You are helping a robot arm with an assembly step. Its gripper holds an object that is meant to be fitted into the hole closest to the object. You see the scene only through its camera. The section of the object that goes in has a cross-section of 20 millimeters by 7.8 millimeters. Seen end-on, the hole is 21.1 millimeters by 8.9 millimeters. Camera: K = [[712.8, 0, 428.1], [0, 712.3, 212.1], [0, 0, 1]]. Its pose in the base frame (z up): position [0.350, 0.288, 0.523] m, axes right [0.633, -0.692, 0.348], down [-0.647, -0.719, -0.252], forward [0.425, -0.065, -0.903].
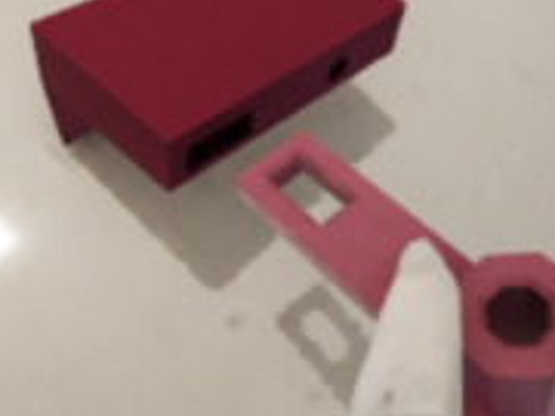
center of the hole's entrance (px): (220, 140)
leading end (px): (272, 163)
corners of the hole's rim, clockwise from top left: (186, 149), (253, 109), (251, 133), (186, 173)
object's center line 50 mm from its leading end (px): (428, 295)
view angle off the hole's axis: 62°
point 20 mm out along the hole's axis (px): (279, 190)
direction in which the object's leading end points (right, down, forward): [-0.71, -0.55, 0.45]
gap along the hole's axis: 18 mm
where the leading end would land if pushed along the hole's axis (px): (215, 116)
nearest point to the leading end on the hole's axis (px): (274, 186)
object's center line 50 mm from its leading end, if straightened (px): (441, 304)
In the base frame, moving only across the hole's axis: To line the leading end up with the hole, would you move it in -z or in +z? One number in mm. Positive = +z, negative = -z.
-10
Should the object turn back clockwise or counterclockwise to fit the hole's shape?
clockwise
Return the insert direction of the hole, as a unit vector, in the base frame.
[0.00, 0.96, -0.30]
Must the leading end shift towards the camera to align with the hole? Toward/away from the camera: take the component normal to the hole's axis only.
no
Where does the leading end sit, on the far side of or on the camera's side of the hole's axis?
camera's side
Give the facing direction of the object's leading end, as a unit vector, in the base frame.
[0.10, 0.85, -0.51]
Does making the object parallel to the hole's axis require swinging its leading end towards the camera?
yes
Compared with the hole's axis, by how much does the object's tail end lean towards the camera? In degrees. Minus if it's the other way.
15
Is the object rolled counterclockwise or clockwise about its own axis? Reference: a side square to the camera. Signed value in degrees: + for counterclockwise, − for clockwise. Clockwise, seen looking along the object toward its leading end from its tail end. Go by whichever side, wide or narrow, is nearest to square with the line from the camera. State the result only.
-19
